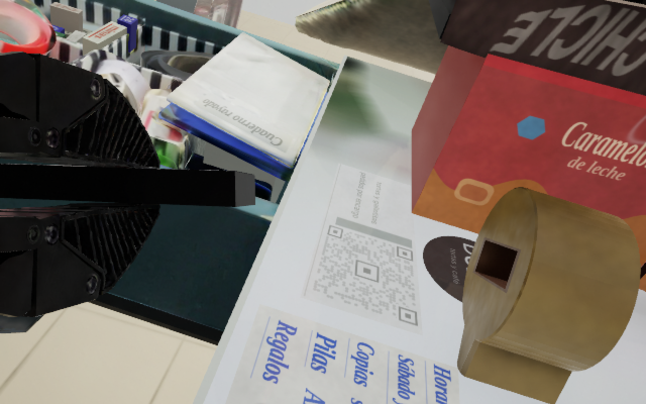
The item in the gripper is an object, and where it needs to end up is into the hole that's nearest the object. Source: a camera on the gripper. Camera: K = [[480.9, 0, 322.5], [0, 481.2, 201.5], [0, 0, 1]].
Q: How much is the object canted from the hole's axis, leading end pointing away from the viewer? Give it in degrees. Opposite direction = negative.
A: -4
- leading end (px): (247, 189)
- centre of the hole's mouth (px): (494, 262)
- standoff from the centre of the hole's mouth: 93.9 mm
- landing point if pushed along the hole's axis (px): (491, 266)
